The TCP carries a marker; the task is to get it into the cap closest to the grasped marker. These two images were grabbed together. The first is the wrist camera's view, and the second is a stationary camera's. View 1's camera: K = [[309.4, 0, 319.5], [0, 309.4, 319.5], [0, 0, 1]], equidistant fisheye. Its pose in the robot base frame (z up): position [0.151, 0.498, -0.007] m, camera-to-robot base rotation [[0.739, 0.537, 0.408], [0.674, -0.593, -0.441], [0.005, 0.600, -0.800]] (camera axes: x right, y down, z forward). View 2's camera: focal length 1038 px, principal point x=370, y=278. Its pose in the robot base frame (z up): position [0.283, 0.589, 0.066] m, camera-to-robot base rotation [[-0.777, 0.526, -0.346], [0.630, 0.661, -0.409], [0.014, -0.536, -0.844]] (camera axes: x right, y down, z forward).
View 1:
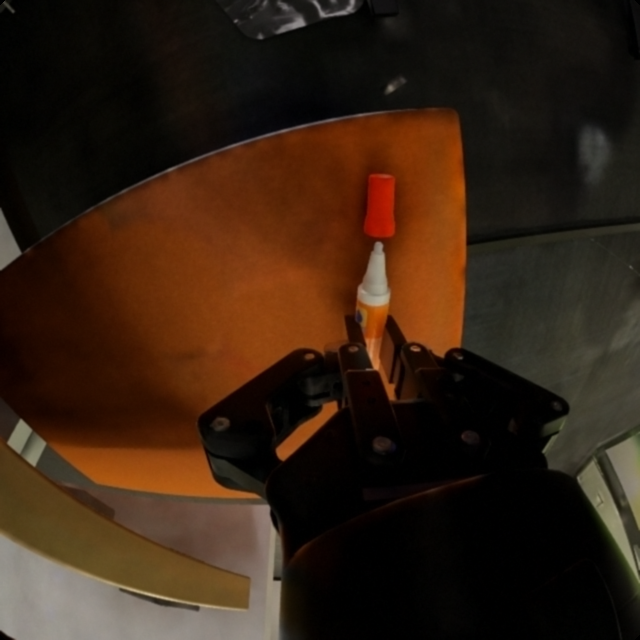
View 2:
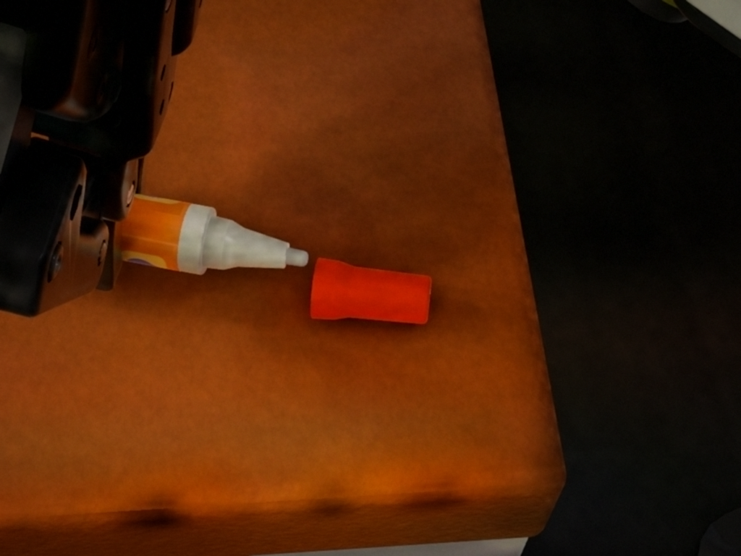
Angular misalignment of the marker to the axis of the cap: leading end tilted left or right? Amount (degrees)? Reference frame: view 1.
Right, 1 degree
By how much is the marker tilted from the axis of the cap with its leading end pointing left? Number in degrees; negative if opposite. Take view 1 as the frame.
-1
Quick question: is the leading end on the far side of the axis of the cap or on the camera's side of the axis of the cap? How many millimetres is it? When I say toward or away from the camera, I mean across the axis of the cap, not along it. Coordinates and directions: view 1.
Camera's side, 9.6 mm
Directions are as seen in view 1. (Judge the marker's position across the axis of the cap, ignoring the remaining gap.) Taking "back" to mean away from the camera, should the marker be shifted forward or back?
back
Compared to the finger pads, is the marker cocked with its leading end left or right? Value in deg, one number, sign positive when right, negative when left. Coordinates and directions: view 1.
-1
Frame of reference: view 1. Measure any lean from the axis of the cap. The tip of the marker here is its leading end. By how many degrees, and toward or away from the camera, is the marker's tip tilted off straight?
5 degrees, away from the camera.
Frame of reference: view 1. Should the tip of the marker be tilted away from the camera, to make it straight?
No
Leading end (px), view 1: x=378, y=242
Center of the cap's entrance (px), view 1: x=379, y=231
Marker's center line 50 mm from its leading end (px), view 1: x=369, y=332
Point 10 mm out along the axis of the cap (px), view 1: x=378, y=250
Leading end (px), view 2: x=307, y=259
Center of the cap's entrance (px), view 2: x=315, y=287
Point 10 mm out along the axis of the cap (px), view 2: x=274, y=283
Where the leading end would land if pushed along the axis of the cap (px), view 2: x=315, y=260
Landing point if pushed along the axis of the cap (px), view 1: x=379, y=239
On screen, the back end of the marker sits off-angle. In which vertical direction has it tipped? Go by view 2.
Up
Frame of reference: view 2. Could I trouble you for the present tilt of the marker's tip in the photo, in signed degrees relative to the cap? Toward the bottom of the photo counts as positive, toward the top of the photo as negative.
+4°
